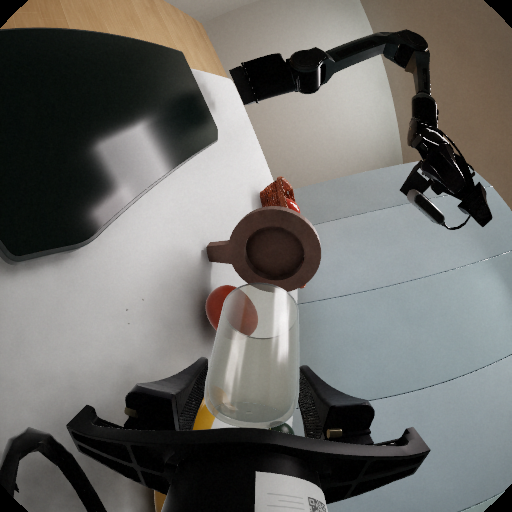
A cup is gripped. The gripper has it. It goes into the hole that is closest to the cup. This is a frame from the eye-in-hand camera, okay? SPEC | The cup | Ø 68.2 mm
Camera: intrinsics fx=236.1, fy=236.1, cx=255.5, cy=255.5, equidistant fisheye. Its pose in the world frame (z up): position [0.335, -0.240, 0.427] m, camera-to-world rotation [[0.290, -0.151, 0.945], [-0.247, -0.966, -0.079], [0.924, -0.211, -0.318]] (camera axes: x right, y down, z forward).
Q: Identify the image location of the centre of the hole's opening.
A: (273, 255)
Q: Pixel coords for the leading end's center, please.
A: (260, 313)
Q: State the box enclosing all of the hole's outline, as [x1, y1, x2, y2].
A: [244, 226, 304, 280]
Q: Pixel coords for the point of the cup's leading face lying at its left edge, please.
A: (223, 305)
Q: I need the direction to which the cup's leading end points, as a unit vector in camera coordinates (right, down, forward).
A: [0.08, -0.47, 0.88]
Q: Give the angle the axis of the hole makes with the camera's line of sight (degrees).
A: 29 degrees
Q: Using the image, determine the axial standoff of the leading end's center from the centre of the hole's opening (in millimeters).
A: 83.3 mm
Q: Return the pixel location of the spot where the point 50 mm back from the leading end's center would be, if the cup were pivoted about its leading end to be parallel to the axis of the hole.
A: (248, 357)
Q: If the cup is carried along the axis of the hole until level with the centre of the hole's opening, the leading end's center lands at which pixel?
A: (272, 266)
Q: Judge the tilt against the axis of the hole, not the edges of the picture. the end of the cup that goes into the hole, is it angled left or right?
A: left
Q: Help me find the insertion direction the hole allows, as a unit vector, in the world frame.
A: [0.94, 0.34, 0.00]
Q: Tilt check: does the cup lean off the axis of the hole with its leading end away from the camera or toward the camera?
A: away
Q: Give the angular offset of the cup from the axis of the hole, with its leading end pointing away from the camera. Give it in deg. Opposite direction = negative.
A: 2
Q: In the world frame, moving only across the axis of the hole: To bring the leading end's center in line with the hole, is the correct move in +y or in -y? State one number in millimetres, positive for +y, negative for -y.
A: 13.3
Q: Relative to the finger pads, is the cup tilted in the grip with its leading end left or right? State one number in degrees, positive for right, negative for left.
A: 2
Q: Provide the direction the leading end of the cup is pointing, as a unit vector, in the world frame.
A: [0.93, 0.36, -0.10]
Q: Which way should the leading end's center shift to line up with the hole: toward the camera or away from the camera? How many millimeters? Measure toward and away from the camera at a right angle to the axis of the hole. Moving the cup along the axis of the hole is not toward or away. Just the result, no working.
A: toward, 15.1 mm
